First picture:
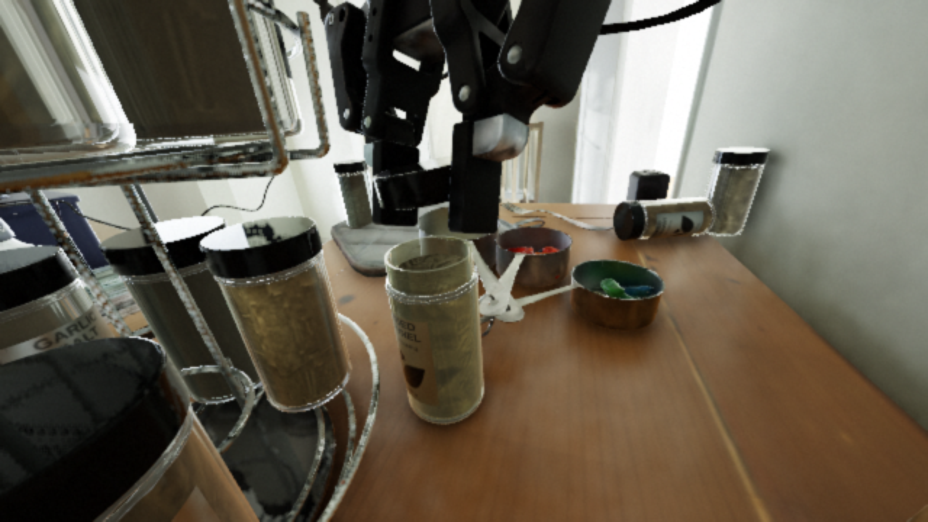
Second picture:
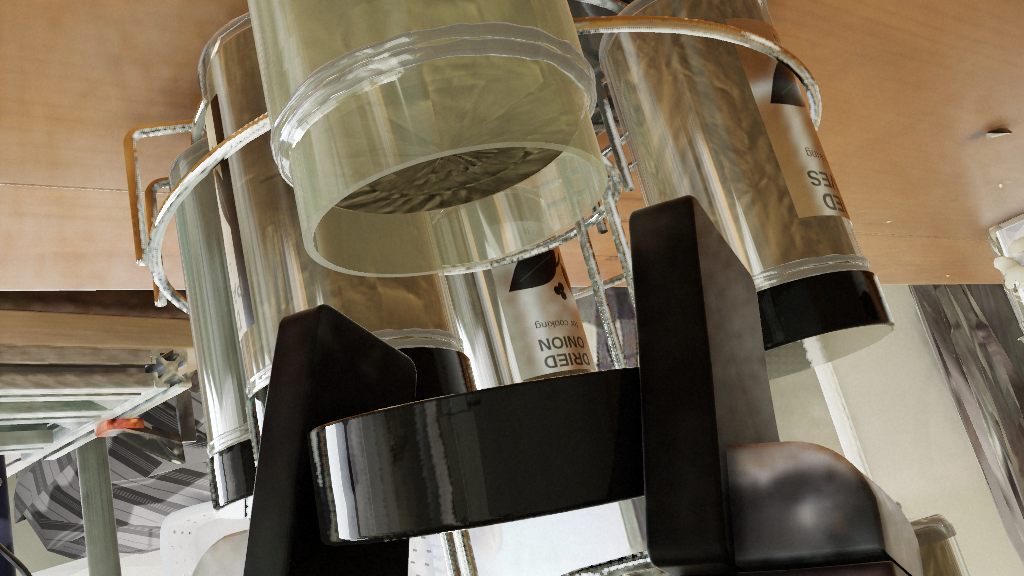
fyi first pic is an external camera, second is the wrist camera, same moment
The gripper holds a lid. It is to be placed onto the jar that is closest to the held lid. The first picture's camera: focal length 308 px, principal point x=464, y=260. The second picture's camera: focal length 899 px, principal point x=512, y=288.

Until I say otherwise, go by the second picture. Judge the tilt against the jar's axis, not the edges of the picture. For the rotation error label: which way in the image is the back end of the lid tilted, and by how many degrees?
Left, 4°
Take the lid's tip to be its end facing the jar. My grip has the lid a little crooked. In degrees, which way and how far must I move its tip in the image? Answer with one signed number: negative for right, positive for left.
4°
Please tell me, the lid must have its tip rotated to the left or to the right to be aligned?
To the left.
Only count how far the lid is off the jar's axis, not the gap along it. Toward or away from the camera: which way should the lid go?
Away from the camera
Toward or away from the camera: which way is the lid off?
Toward the camera
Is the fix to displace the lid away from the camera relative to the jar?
Yes
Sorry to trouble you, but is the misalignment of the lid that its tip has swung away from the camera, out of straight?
No
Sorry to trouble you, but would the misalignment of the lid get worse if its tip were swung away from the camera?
No
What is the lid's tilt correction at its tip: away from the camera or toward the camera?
The tip needs 6° away from the camera.
